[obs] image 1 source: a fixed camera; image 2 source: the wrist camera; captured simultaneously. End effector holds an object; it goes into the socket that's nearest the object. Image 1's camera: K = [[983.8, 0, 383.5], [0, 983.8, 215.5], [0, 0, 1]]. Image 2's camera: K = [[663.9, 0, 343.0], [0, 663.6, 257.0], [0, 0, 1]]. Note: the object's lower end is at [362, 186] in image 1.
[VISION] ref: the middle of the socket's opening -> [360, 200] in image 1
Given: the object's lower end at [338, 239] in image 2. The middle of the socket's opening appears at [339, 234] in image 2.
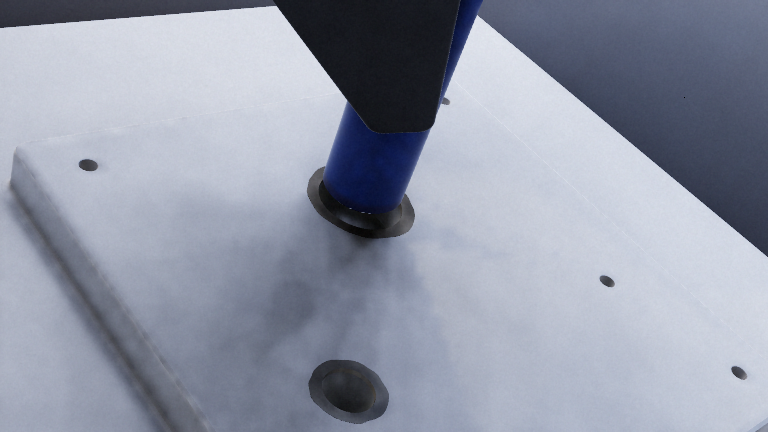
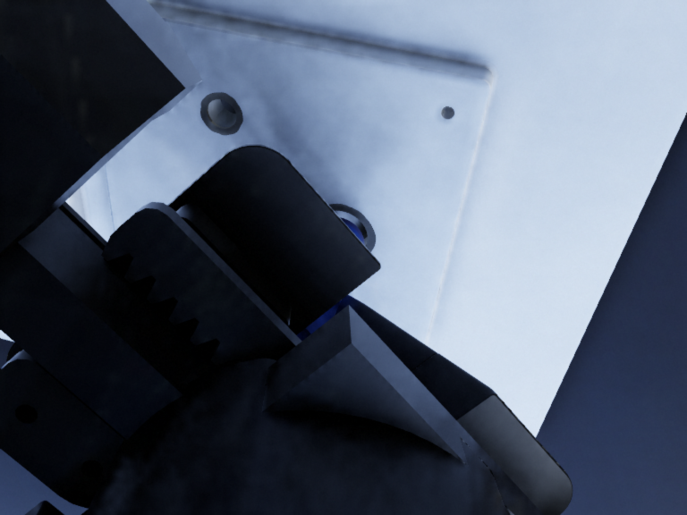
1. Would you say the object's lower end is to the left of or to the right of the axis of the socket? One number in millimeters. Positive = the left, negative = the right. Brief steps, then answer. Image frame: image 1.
Leading end at [362, 186], socket at [360, 200]
Gap along the axis ≈ 3.2 mm
Pushed straight in, it lands at [357, 199]
Its miss has a component of 3.0 px to the left
Scale that way ≈ 5.13 px/mm
Offset = 3.0 / 5.13 = 0.6 mm
Final answer: +0.6
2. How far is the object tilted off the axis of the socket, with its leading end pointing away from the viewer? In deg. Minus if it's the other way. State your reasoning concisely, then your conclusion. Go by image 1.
If it were straight, the object would be seen about 55° from end-on
It's seen about 51° from end-on
Its back end leans 55 - 51 = 4° toward the viewer, so its leading end points away from the viewer
Final answer: +4
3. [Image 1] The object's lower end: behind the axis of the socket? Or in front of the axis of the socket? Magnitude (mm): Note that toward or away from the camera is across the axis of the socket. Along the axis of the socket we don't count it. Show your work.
Image 1: leading end at [362, 186], socket at [360, 200]
Image 2: leading end at [338, 239], socket at [339, 234]
Let g be the gap along the axis, d the offset away from image 1's camera, and s the offset to the right in image 1
s ≈ -0.6 mm
In image 1 it looks 2.6 mm out along the axis: 0.81 g + 0.59 d = 2.6
In image 2 it looks 0.3 mm across the axis (right is positive): 0.79 d - 0.62 s = 0.3
Solving: g = 3.3 mm, d = -0.1 mm
Final answer: in front, 0.1 mm
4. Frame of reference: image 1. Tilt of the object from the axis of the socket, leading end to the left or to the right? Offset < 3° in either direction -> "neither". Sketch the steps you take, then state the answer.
Leading end at [362, 186]
10 mm back along its center line: [377, 147]
If it were straight, that would be at [378, 145]
The difference has a component of 1.1 px to the left
At about 5.35 px/mm, that's 1.1 / 5.35 = 0.2 mm
Its back end leans asin(0.2 / 10) = 1° that way, so its leading end points to the right
Final answer: neither
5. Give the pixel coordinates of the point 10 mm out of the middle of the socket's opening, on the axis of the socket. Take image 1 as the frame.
[376, 160]
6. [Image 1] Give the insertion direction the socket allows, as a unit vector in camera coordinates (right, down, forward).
[-0.31, 0.74, 0.59]
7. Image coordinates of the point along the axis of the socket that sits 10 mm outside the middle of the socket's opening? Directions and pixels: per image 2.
[331, 253]
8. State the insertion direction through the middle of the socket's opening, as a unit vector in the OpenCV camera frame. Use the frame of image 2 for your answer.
[0.24, -0.59, 0.77]
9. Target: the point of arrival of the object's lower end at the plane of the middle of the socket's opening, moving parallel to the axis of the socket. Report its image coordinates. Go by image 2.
[341, 233]
